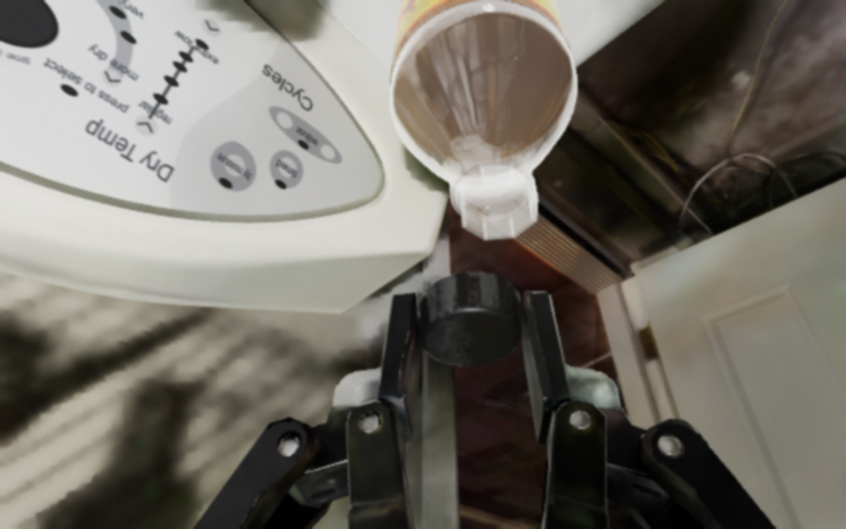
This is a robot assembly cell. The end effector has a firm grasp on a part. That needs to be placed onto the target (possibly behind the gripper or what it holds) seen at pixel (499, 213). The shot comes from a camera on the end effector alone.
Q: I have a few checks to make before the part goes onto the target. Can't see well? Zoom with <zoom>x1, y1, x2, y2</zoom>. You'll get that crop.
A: <zoom>370, 160, 600, 390</zoom>
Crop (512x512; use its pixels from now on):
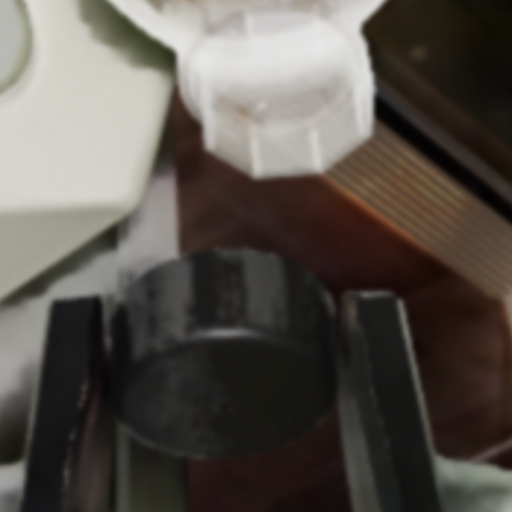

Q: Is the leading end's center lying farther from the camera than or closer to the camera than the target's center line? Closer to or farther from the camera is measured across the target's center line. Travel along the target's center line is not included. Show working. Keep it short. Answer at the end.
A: Leading end at x=221, y=319, target at x=287, y=119
Gap along the axis ≈ 23.4 mm
Pushed straight on, it lands at x=212, y=191
Its miss has a component of 63.3 px farther from the camera
Scale that way ≈ 4.91 px/mm
Offset = 63.3 / 4.91 = 12.9 mm
So: farther

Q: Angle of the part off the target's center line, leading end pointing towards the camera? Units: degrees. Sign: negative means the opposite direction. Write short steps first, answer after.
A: Leading end at x=221, y=319
10 mm back along its center line: x=224, y=382
If it were straight, that would be at x=225, y=382
The difference has a component of 0.3 px closer to the camera
At about 4.36 px/mm, that's 0.3 / 4.36 = 0.1 mm
Its tail end leans asin(0.1 / 10) = 1° that way, so its leading end points farther from the camera
So: -1

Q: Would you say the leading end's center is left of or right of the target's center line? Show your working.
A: Leading end at x=221, y=319, target at x=287, y=119
Gap along the axis ≈ 23.4 mm
Pushed straight on, it lands at x=212, y=191
Its miss has a component of 81.3 px left
Scale that way ≈ 7.09 px/mm
Offset = 81.3 / 7.09 = 11.5 mm
So: left
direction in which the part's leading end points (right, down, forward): [0.01, -0.75, 0.66]
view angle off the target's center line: 44°
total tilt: 1°
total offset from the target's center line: 17.3 mm
